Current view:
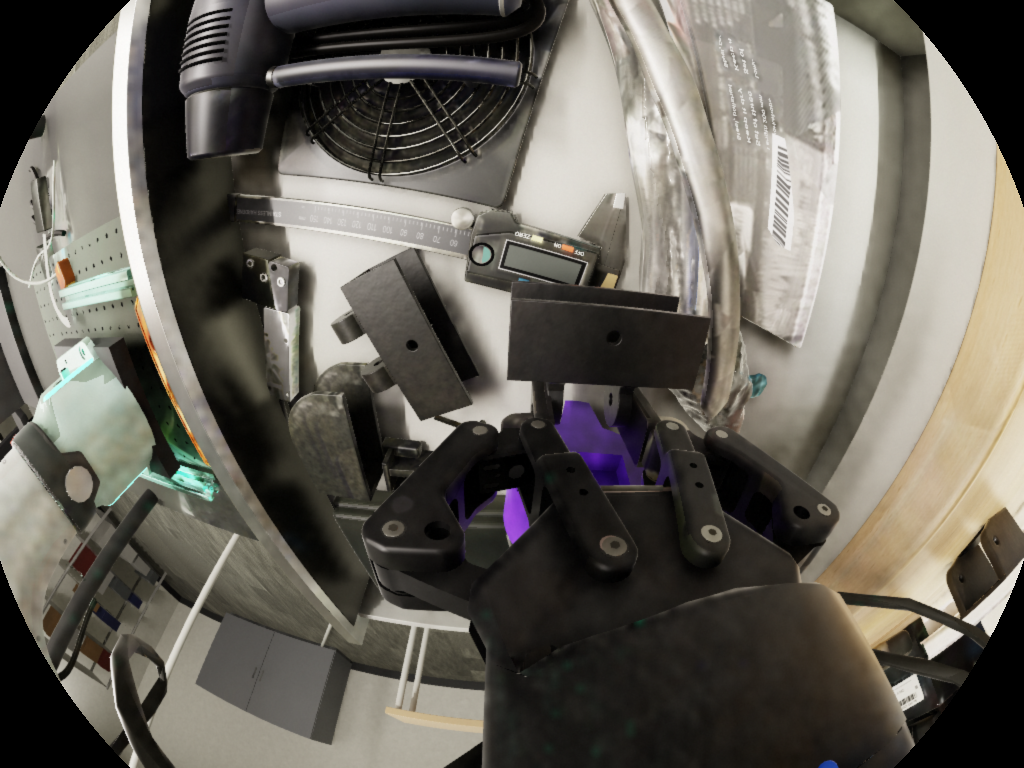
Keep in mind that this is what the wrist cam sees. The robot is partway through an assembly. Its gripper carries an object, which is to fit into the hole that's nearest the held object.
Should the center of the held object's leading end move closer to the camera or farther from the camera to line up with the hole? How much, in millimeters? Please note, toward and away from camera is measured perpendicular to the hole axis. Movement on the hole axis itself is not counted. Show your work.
Leading end at (581, 421), hole at (589, 470)
Gap along the axis ≈ 20.5 mm
Pushed straight in, it lands at (572, 455)
Its miss has a component of 10.4 px farther from the camera
Scale that way ≈ 1.38 px/mm
Offset = 10.4 / 1.38 = 7.5 mm
Final answer: 7.5 mm closer
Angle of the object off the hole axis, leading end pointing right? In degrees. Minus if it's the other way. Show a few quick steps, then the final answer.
Leading end at (581, 421)
50 mm back along its center line: (598, 314)
If it were straight, that would be at (606, 318)
The difference has a component of 8.9 px left
At about 2.54 px/mm, that's 8.9 / 2.54 = 3.5 mm
Its rear end leans asin(3.5 / 50) = 4° that way, so its leading end points right
Final answer: 4
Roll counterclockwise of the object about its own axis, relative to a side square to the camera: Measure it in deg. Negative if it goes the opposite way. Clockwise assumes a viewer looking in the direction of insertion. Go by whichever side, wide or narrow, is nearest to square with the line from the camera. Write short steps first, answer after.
Across its leading end, its midline runs from (542, 420) to (619, 422)
Square to the camera, that would run from (542, 414) to (620, 428)
So it's rolled about 14° counterclockwise
Final answer: 14
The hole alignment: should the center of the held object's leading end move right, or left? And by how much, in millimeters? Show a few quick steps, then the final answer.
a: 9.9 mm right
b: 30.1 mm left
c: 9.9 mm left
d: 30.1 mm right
Leading end at (581, 421), hole at (589, 470)
Gap along the axis ≈ 20.5 mm
Pushed straight in, it lands at (572, 455)
Its miss has a component of 20.6 px left
Scale that way ≈ 2.09 px/mm
Offset = 20.6 / 2.09 = 9.9 mm
Final answer: a
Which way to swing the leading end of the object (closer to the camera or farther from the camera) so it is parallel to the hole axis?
farther
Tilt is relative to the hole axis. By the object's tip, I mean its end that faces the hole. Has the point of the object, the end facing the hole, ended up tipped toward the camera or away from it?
Toward the camera
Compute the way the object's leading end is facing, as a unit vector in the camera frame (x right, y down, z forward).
[-0.06, 0.89, 0.45]
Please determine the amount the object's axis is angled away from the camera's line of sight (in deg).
58
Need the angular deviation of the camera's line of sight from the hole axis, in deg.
48
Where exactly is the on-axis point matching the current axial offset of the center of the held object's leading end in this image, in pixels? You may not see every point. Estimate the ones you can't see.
(600, 437)
